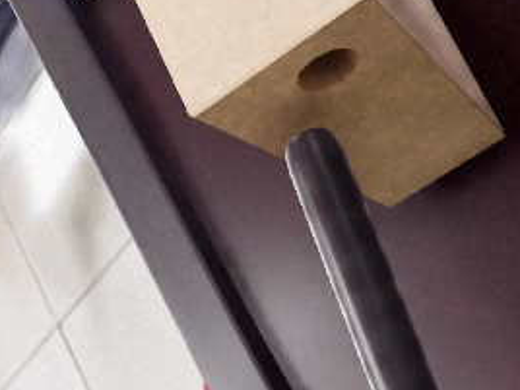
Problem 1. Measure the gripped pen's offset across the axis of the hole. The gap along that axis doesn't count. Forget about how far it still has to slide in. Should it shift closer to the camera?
Yes

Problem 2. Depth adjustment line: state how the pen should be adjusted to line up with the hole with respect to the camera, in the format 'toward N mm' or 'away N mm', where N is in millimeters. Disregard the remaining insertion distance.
toward 6.0 mm

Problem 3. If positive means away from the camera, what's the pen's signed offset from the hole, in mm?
+6.0 mm

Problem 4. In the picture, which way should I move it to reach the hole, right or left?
right

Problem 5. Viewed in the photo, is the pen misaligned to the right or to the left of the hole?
Left

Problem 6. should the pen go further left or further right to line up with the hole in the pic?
further right

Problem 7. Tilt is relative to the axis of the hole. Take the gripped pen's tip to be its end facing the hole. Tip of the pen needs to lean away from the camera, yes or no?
Yes

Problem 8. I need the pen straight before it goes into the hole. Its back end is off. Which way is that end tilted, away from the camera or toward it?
Away from the camera.

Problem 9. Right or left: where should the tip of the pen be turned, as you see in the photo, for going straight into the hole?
left

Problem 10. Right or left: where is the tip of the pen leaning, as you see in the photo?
right
